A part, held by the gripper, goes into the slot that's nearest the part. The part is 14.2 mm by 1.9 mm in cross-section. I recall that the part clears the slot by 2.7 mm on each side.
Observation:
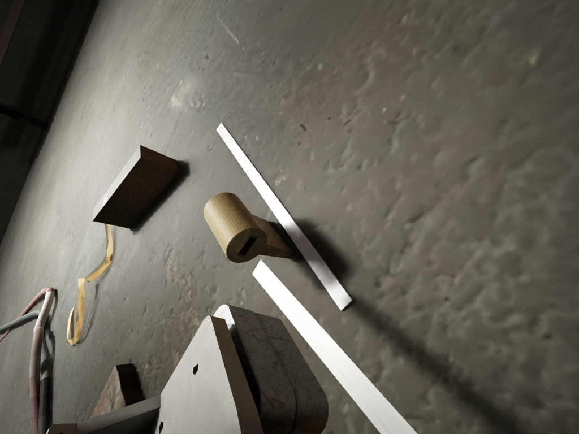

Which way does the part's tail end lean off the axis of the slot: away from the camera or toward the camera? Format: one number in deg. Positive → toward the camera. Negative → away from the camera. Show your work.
If it were straight, the part would be seen about 54° from end-on
It's seen about 46° from end-on
Its tail end leans 54 - 46 = 8° toward the camera, so its leading end points away from the camera
Answer: 8
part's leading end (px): (257, 267)
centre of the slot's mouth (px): (247, 246)
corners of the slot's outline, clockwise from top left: (250, 236), (256, 238), (244, 255), (238, 253)
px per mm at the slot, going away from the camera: 0.7
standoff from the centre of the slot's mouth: 24.7 mm
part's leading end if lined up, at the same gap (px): (260, 265)
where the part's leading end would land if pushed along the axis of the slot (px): (244, 247)
